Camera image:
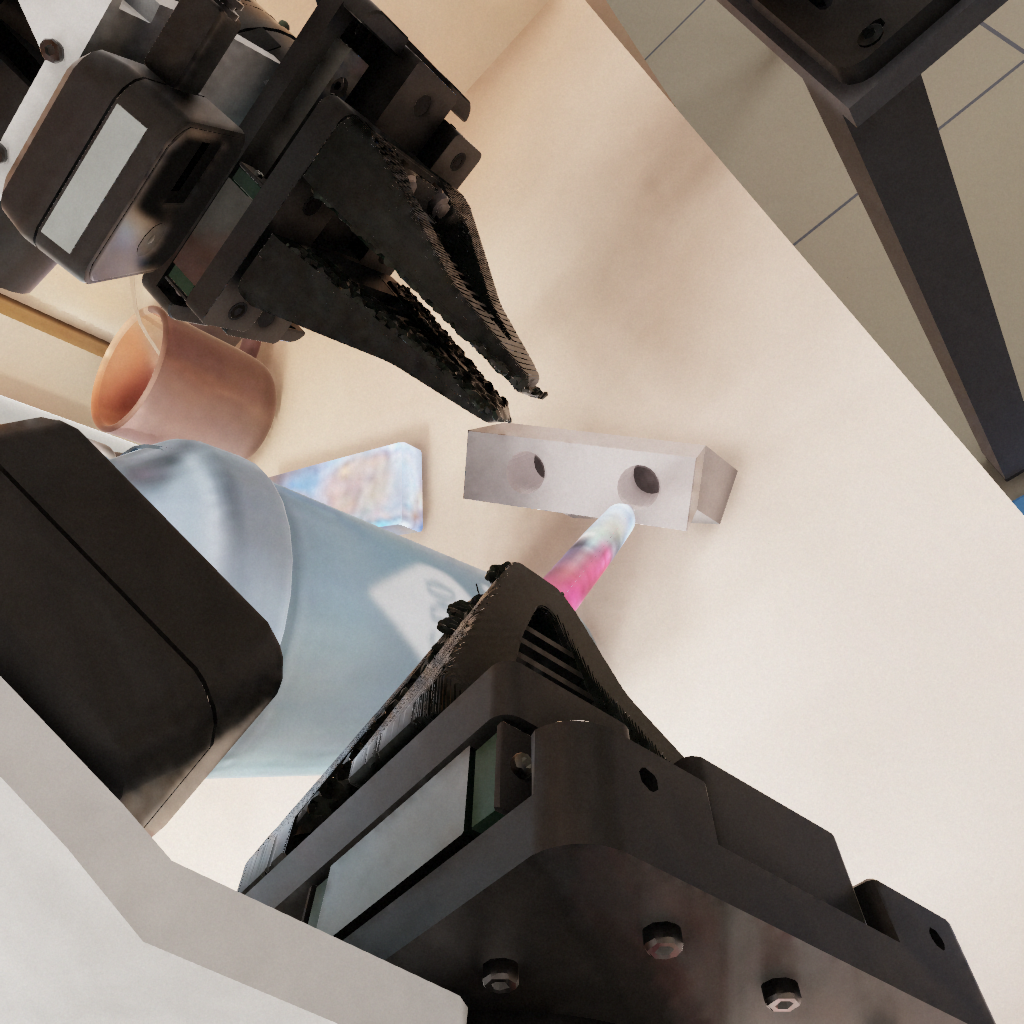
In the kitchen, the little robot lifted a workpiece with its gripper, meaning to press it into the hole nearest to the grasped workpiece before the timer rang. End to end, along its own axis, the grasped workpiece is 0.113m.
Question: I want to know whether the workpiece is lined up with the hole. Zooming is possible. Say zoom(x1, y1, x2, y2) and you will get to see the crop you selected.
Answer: zoom(570, 410, 740, 580)
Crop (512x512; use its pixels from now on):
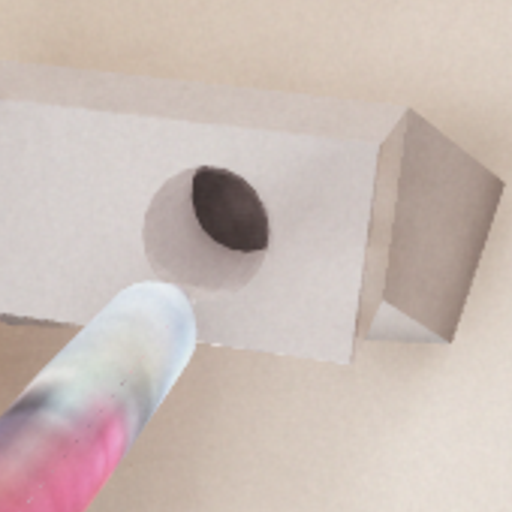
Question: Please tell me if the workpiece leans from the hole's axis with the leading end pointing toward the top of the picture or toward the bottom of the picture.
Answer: up
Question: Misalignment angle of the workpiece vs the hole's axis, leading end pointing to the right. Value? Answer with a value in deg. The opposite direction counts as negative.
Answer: 3
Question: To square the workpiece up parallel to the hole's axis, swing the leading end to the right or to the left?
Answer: left
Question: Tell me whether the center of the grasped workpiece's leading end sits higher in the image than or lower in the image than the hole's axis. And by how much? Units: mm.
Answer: lower, 7.4 mm
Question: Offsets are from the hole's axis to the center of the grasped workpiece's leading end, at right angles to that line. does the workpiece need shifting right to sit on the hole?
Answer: yes
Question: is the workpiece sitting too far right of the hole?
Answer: no
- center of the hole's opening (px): (205, 233)
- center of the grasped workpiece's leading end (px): (173, 302)
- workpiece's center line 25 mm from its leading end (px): (119, 369)
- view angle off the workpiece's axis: 21 degrees
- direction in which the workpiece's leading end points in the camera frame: [0.36, -0.28, 0.89]
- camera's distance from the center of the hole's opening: 26.4 cm
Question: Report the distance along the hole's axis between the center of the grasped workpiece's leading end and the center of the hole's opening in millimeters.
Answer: Hard to tell from nearly end-on: roughly 0 to 26 mm. A look from the side would help.
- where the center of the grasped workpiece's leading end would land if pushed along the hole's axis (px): (179, 296)
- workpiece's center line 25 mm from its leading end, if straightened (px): (134, 344)
